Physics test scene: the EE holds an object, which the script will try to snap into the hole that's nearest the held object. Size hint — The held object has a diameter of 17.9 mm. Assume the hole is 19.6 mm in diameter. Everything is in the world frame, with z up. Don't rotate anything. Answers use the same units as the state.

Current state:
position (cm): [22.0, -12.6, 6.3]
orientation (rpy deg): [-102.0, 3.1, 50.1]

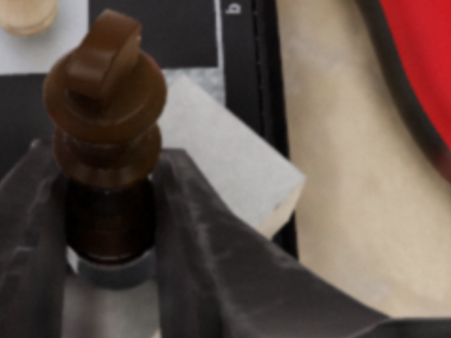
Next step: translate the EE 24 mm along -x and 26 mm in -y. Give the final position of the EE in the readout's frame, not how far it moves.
[19.6, -15.2, 6.3]
